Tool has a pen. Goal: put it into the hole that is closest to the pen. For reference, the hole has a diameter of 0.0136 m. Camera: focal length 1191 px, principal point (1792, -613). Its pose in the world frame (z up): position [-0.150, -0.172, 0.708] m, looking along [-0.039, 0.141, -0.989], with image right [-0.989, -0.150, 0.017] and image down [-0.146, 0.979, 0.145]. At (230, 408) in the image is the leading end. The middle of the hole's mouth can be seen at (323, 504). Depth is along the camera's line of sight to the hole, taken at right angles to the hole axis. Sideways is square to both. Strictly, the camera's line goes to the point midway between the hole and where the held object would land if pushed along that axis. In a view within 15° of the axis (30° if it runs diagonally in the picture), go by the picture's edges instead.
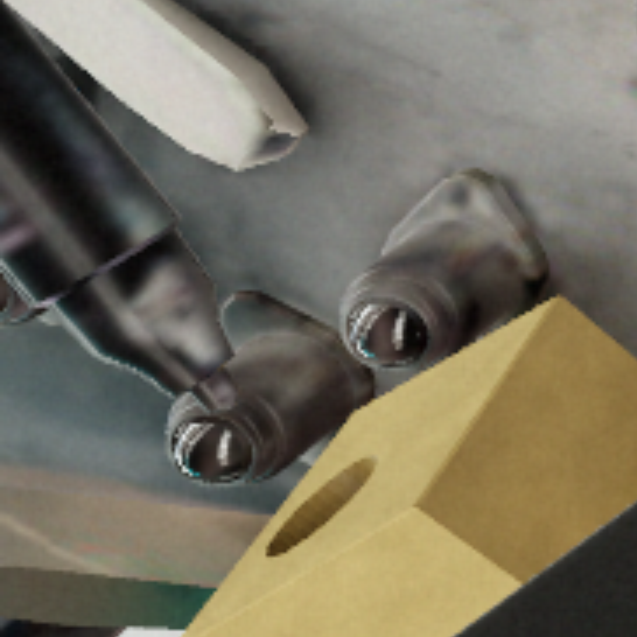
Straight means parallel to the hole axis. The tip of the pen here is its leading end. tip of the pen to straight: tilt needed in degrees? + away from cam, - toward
+13°
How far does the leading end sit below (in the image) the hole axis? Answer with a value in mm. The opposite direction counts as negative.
-2.3
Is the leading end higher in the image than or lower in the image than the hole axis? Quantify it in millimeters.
higher, 2.3 mm
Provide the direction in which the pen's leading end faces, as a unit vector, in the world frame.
[-0.63, 0.78, 0.03]
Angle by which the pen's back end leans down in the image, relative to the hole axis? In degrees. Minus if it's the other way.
-9
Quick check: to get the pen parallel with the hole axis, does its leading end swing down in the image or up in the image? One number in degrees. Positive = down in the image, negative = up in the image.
-9
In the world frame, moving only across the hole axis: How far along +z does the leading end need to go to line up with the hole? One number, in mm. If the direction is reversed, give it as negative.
2.3
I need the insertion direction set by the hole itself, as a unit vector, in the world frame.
[-0.51, 0.84, -0.20]
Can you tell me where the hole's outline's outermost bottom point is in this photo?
(267, 556)
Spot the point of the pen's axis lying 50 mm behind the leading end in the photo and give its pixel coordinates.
(29, 165)
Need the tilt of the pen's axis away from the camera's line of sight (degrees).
85°
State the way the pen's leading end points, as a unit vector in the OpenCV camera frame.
[0.51, 0.86, 0.10]
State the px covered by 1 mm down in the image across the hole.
10.9
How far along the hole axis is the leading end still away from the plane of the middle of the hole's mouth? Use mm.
22.9 mm
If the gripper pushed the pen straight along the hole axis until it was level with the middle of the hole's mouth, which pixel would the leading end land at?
(340, 487)
